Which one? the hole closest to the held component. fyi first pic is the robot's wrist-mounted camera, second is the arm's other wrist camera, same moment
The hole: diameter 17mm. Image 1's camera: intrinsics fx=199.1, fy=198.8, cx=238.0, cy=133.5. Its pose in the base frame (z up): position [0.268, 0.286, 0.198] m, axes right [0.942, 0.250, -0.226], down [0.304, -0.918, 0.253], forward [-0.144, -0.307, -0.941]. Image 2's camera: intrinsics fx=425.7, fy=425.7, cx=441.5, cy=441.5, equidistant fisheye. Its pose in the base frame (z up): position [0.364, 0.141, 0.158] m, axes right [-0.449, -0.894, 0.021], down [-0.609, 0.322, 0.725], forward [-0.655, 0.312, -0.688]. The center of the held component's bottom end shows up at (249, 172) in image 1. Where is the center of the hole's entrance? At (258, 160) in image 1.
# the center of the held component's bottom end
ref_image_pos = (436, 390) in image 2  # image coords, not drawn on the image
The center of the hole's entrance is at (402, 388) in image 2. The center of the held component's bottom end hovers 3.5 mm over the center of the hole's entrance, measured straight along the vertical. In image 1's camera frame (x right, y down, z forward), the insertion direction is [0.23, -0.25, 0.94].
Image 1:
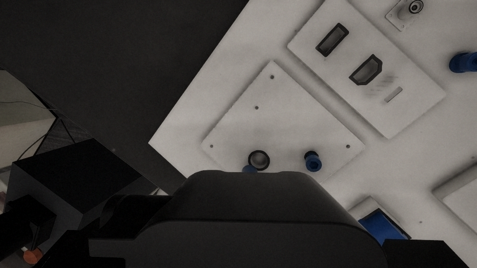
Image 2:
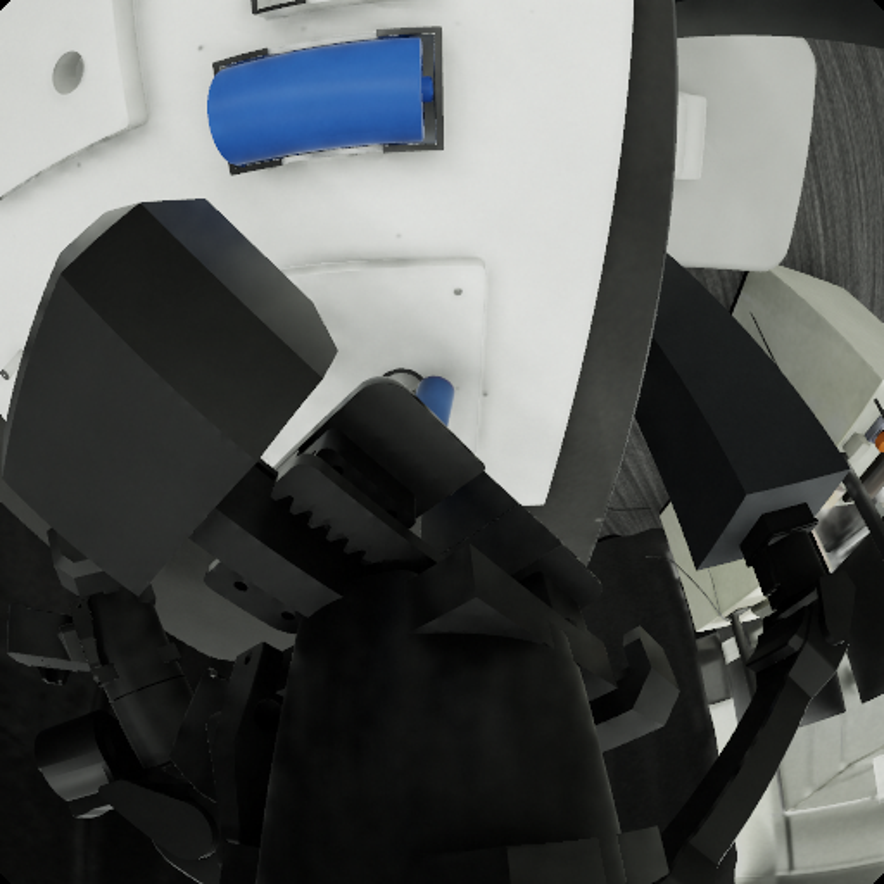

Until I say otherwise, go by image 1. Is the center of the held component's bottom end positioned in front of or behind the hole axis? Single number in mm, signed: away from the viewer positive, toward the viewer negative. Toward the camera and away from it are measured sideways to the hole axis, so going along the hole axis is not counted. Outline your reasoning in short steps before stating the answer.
Image 1: leading end at (249, 172), hole at (258, 160)
Image 2: leading end at (436, 390), hole at (402, 388)
Let g be the gap along the axis, d the offset away from image 1's camera, and s the offset to the right in image 1
s ≈ -4.6 mm
In image 1 it looks 13.9 mm out along the axis: 0.4 g + 0.92 d + 0.03 s = 13.9
In image 2 it looks -0.2 mm out along the axis: 0.64 g - 0.4 d - 0.66 s = -0.2
Solving: g = 3.5 mm, d = 13.7 mm
=> 13.7
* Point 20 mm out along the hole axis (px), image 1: (255, 169)
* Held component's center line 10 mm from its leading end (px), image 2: (432, 405)
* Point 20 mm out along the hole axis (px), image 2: (400, 420)
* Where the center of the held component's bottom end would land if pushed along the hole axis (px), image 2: (436, 385)
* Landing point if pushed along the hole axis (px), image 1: (250, 170)
